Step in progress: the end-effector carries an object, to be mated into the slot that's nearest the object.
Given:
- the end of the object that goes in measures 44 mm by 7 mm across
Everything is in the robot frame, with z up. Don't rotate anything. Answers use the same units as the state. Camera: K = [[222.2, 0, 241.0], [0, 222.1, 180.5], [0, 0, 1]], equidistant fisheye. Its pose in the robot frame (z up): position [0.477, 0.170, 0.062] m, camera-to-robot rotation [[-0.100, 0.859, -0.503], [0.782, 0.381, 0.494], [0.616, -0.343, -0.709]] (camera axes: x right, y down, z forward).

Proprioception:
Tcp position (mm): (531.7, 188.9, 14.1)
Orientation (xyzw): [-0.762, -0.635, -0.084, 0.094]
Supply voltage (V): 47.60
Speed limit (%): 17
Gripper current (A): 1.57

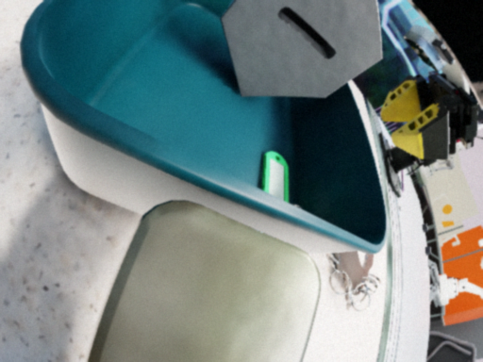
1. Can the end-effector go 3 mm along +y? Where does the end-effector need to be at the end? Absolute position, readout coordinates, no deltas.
(531.7, 191.9, 14.1)

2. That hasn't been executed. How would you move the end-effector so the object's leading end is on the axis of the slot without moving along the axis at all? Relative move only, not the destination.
(0.0, 23.3, 14.1)

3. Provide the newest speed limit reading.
17%
